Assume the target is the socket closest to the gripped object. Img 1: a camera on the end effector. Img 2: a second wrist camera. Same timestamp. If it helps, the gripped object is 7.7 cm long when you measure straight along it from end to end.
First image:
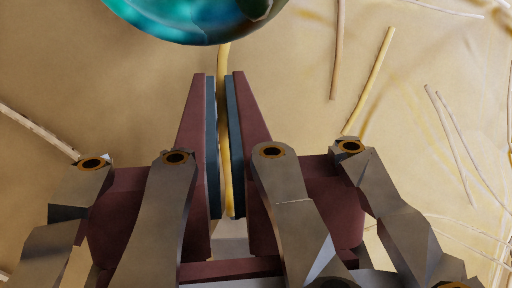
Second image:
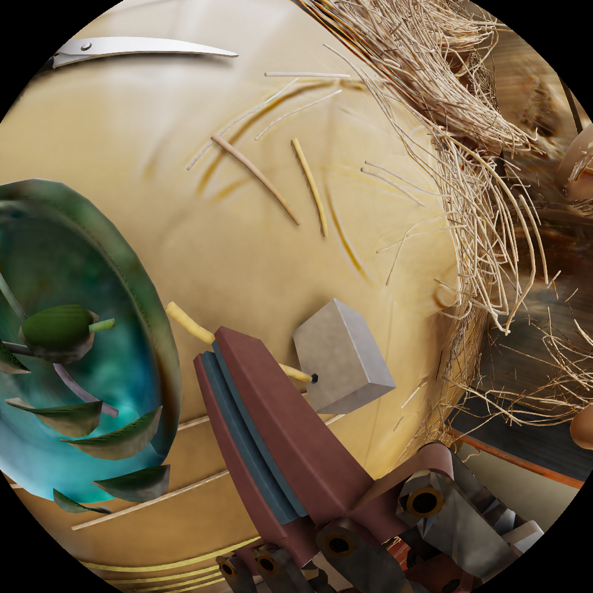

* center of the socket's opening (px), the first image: x=236, y=217
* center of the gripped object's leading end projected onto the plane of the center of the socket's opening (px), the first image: x=230, y=216
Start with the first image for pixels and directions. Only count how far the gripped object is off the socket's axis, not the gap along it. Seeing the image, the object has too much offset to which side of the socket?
The left
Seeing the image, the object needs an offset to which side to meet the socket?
The right
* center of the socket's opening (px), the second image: x=314, y=378
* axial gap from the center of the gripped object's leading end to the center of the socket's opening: 0 mm
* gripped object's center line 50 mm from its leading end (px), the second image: x=229, y=344
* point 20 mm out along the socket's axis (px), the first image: x=227, y=172
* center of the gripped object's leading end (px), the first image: x=230, y=215
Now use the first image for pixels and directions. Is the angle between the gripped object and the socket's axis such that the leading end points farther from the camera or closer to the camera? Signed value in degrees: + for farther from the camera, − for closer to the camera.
0
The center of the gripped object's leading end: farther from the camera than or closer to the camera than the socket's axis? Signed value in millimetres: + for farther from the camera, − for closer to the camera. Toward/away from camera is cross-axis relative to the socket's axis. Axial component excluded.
2
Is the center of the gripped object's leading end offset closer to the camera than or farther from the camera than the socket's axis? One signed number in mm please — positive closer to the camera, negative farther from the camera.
-2
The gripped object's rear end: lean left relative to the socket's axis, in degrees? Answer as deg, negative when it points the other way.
-8
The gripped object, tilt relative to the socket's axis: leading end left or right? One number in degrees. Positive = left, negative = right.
8
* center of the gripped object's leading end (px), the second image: x=309, y=379
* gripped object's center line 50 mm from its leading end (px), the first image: x=225, y=95
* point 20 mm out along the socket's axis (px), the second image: x=284, y=372
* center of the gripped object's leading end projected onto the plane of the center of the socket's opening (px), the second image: x=310, y=379
